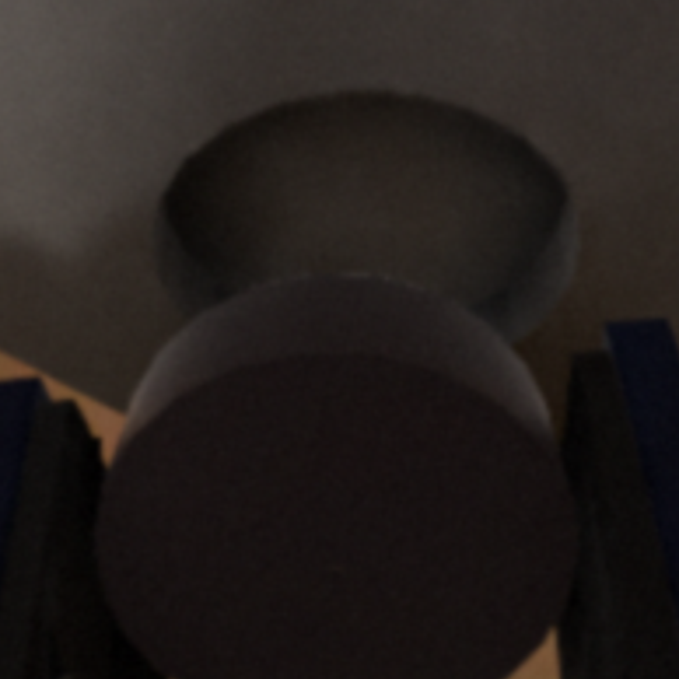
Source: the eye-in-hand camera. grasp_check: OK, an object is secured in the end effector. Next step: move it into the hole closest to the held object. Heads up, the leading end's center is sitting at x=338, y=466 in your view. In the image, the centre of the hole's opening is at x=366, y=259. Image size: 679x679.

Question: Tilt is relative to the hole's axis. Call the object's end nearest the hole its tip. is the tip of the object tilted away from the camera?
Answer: yes
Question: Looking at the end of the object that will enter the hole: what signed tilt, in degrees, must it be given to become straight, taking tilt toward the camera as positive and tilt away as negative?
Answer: 24.1°
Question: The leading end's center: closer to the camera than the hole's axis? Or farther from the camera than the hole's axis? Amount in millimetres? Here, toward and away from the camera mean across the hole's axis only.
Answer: 0.2 mm closer
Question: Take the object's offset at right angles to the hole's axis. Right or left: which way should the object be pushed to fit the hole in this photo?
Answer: It should be pushed to the right.
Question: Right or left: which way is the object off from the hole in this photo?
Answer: It's off to the left.
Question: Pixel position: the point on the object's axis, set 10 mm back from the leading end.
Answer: x=335, y=564
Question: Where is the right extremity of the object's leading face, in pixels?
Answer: x=551, y=467
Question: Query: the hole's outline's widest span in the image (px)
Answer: 429
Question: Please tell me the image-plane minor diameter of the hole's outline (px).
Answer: 293
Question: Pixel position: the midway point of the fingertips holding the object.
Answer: x=341, y=499
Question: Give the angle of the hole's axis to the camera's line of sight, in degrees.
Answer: 47.1
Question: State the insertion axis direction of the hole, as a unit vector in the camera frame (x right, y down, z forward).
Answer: [0.00, -0.87, 0.50]
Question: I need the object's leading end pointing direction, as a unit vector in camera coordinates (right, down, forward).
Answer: [0.00, -0.59, 0.81]
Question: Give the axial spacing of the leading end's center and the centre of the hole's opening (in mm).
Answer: 18.5
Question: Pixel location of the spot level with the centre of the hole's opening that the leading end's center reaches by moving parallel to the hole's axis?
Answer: x=340, y=257
